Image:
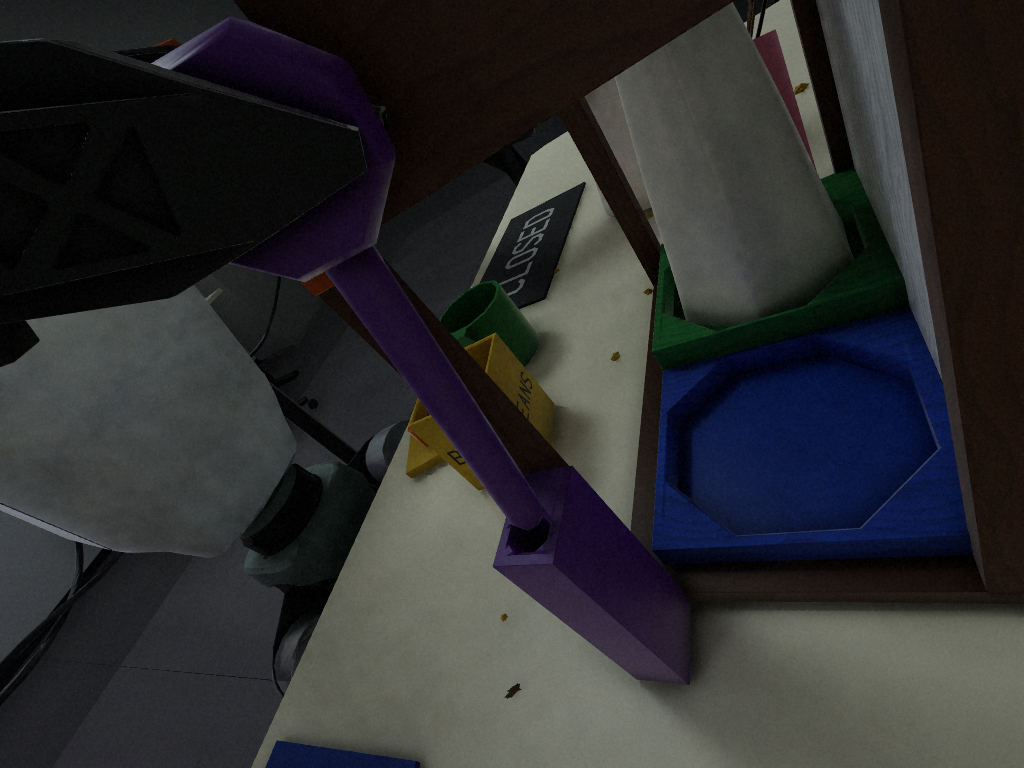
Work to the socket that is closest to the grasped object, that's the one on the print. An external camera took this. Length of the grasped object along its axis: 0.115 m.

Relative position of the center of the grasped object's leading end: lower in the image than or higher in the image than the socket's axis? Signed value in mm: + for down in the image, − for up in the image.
-2.5
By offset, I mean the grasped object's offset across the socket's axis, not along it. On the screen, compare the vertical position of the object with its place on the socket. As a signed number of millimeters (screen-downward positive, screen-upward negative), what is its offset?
-2.5 mm
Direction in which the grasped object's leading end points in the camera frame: [0.41, 0.71, 0.57]
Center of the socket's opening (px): (529,530)
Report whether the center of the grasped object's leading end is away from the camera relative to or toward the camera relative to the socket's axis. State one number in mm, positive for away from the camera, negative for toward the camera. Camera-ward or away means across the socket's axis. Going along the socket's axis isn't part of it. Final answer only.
-2.3
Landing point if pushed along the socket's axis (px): (539,527)
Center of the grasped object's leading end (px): (530,518)
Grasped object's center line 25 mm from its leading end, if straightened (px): (474,466)
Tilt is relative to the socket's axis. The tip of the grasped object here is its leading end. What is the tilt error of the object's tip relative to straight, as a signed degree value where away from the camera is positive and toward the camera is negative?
+6°
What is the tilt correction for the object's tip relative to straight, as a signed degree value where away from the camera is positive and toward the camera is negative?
-6°
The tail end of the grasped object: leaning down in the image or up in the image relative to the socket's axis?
Up
